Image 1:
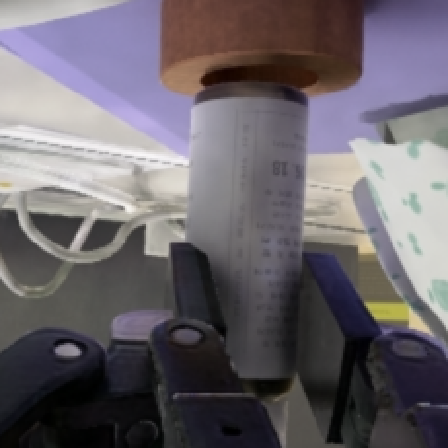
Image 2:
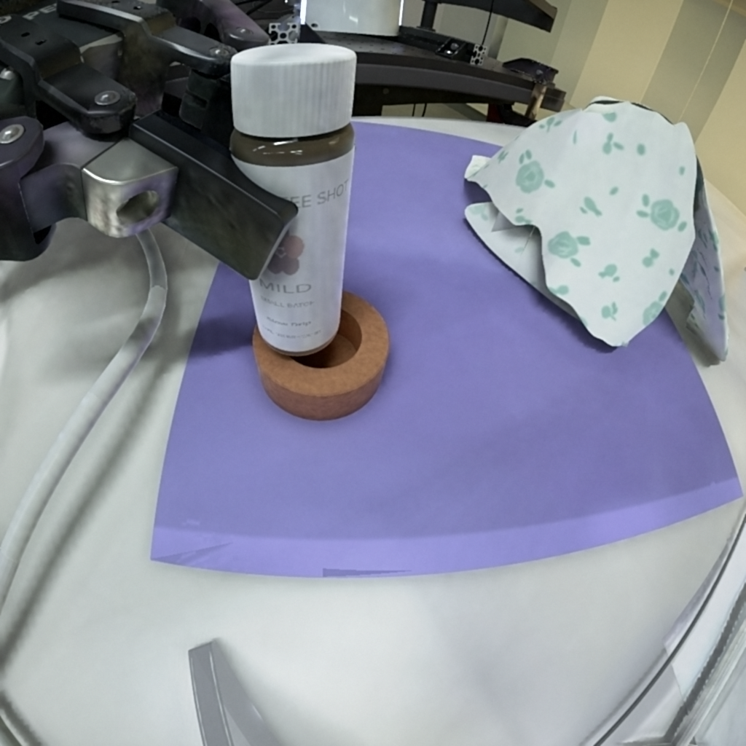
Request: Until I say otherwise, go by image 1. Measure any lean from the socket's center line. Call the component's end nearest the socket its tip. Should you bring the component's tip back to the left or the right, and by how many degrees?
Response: The left, 2°

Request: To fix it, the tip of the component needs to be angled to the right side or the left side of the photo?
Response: It needs to be angled to the left side.

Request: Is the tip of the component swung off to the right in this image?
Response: Yes.

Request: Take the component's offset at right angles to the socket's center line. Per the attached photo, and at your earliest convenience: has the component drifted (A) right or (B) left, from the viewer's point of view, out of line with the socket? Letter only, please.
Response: B

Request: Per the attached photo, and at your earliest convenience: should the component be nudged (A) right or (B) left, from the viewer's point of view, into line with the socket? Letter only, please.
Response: A

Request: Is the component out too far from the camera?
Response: No

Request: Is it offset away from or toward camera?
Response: Toward
